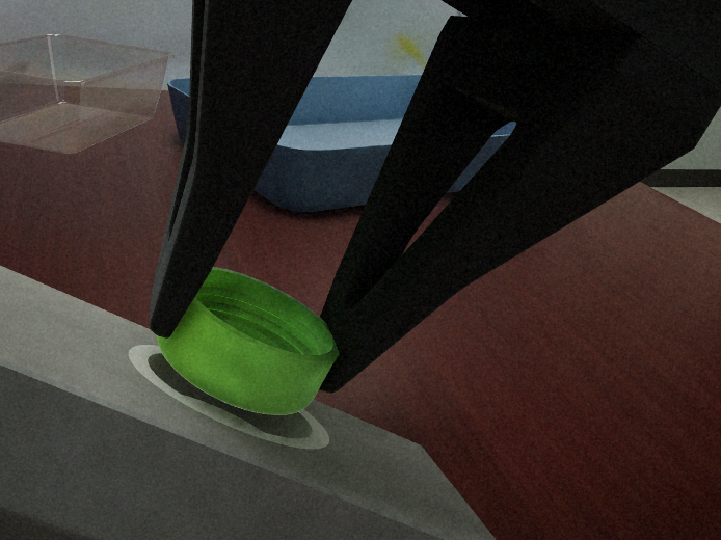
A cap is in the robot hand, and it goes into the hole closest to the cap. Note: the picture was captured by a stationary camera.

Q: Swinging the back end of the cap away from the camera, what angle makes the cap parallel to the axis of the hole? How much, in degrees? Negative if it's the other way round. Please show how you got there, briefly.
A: If it were straight, the cap would be seen about 77° from end-on
It's seen about 65° from end-on
Its back end leans 77 - 65 = 12° nearer to the camera, so its leading end points further from the camera
Answer: 12
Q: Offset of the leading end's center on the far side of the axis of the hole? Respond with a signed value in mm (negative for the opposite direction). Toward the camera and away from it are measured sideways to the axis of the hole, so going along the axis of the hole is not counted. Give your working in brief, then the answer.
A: Leading end at (233, 368), hole at (232, 394)
Gap along the axis ≈ 4.0 mm
Pushed straight in, it lands at (224, 388)
Its miss has a component of 1.8 px further from the camera
Scale that way ≈ 1.38 px/mm
Offset = 1.8 / 1.38 = 1.3 mm
Answer: 1.3
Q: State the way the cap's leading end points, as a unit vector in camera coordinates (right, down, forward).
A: [-0.47, 0.85, 0.23]
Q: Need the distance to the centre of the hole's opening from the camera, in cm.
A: 13.9 cm
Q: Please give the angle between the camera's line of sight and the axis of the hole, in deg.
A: 76°
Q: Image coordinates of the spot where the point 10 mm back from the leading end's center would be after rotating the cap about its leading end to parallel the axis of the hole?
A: (257, 319)
